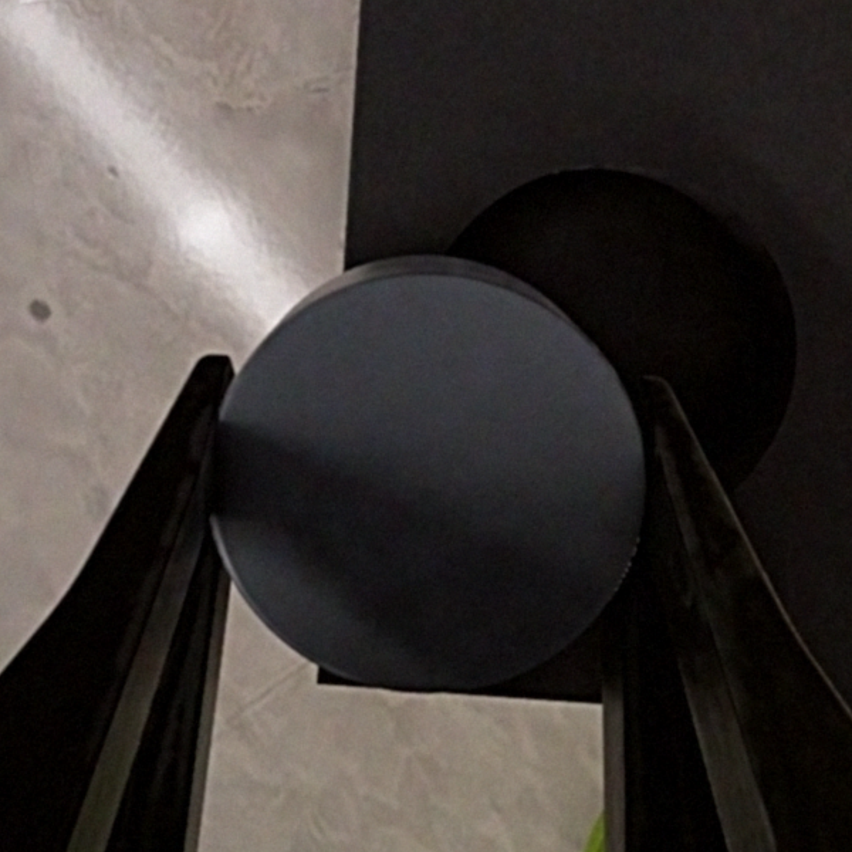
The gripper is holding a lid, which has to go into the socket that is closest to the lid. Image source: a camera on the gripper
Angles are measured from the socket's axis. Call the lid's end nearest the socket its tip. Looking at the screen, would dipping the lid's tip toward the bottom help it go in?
Yes
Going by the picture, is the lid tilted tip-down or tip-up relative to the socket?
tip-up
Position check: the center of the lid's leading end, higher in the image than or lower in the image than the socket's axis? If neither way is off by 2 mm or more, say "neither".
lower
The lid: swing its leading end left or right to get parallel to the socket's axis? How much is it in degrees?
left, 0.7°
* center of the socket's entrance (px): [605, 356]
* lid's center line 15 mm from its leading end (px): [425, 483]
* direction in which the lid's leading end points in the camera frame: [0.02, -0.16, 0.99]
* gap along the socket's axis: 14.5 mm
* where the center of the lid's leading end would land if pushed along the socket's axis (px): [422, 420]
